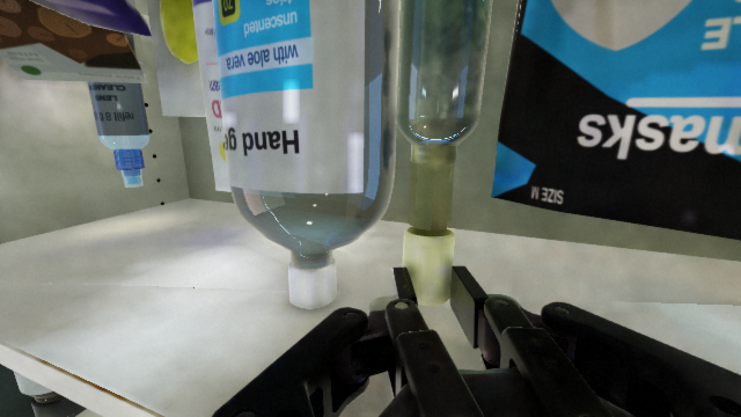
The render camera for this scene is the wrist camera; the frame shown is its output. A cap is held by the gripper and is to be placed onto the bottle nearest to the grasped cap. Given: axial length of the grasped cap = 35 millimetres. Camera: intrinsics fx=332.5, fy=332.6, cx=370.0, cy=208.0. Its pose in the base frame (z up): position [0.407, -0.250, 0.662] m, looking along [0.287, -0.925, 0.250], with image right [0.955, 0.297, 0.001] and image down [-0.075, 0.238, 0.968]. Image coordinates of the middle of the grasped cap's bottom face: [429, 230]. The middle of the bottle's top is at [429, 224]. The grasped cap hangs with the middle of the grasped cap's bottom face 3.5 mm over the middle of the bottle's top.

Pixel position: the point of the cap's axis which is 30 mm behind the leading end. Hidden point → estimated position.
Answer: [427, 287]
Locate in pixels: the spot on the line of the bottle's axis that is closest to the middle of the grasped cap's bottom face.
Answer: [428, 230]
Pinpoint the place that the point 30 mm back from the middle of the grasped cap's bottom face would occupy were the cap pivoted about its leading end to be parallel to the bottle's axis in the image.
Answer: [426, 285]
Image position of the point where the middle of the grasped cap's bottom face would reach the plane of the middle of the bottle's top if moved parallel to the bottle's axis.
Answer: [429, 224]
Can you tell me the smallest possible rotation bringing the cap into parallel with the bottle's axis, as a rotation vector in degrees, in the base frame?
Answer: [4, 2, 0]
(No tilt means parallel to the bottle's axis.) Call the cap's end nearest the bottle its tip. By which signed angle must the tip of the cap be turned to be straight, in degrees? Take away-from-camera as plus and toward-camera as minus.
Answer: -4°
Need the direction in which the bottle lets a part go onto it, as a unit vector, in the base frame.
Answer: [0.00, 0.00, -1.00]
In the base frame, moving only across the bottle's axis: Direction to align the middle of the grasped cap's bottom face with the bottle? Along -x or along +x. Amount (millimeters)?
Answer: -x, 0.2 mm
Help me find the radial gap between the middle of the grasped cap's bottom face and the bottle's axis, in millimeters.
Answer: 0.3 mm
